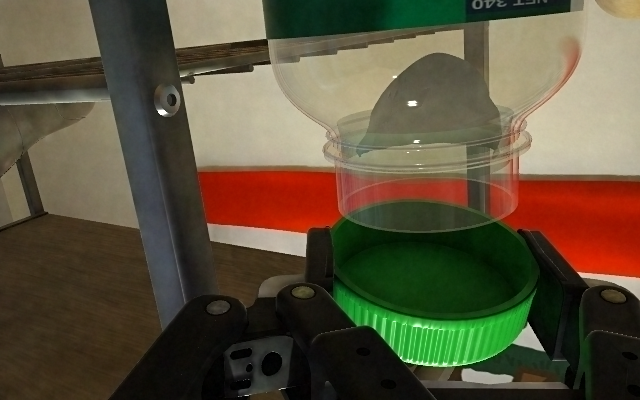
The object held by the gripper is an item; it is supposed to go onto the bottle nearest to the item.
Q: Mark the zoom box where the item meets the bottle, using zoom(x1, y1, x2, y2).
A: zoom(220, 30, 590, 400)
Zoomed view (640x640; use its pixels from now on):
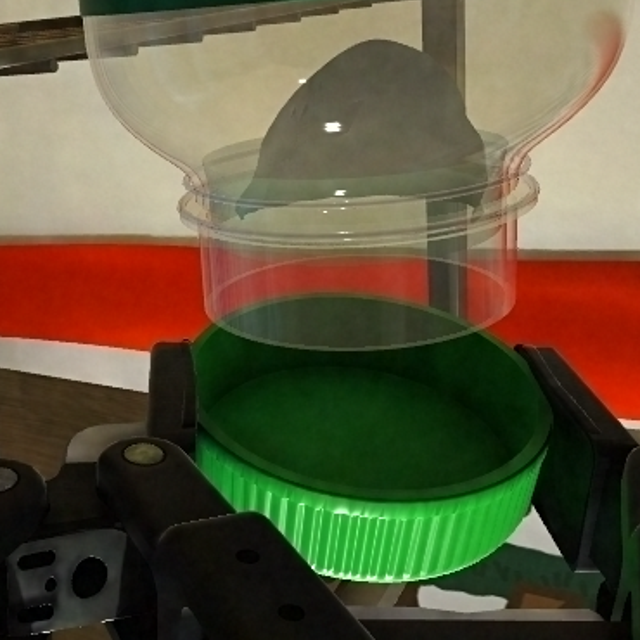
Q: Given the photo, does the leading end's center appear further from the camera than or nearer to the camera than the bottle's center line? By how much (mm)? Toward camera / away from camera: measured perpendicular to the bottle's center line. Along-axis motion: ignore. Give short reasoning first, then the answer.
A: Leading end at (361, 378), bottle at (355, 296)
Gap along the axis ≈ 11.9 mm
Pushed straight on, it lands at (358, 309)
Its miss has a component of 13.7 px nearer to the camera
Scale that way ≈ 2.03 px/mm
Offset = 13.7 / 2.03 = 6.7 mm
Answer: nearer, 6.7 mm
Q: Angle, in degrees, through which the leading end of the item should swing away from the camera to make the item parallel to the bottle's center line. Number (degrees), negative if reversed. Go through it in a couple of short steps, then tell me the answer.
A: Leading end at (361, 378)
10 mm back along its center line: (354, 428)
If it were straight, that would be at (363, 433)
The difference has a component of 4.5 px further from the camera
At about 2.73 px/mm, that's 4.5 / 2.73 = 1.6 mm
Its back end leans asin(1.6 / 10) = 9° that way, so its leading end points nearer to the camera
Answer: 9
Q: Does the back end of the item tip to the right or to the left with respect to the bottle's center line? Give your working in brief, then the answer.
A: Leading end at (361, 378)
10 mm back along its center line: (354, 428)
If it were straight, that would be at (363, 433)
The difference has a component of 8.3 px to the left
At about 6.1 px/mm, that's 8.3 / 6.1 = 1.4 mm
Its back end leans asin(1.4 / 10) = 8° that way, so its leading end points to the right
Answer: left
